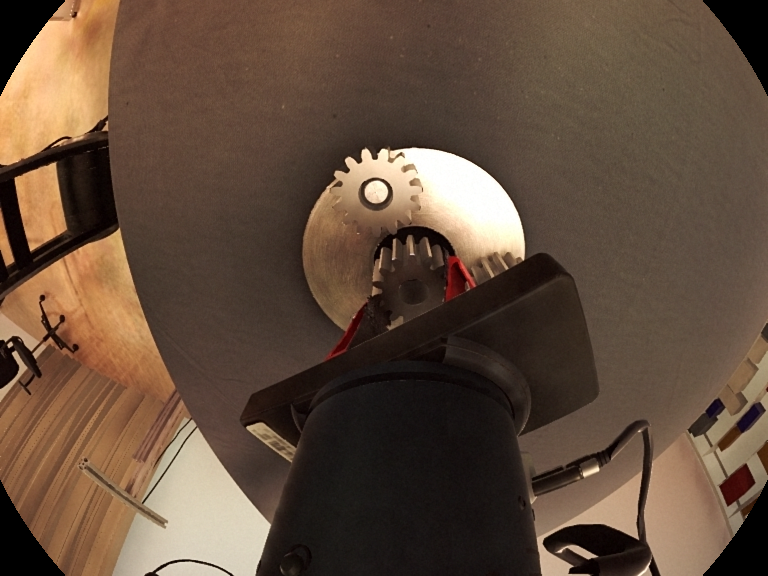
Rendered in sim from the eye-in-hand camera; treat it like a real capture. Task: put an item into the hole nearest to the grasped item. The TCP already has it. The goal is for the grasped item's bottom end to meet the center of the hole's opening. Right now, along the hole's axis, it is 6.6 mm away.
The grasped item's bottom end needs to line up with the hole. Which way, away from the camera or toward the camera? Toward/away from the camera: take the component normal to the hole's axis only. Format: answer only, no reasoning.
away
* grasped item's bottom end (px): (411, 269)
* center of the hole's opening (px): (414, 266)
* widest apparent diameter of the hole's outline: 84 px
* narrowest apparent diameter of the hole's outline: 75 px
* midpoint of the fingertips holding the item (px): (411, 279)
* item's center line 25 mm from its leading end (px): (413, 292)
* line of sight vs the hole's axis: 27°
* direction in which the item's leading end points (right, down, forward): [0.04, -0.52, 0.85]
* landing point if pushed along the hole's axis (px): (411, 264)
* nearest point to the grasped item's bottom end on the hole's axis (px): (415, 271)
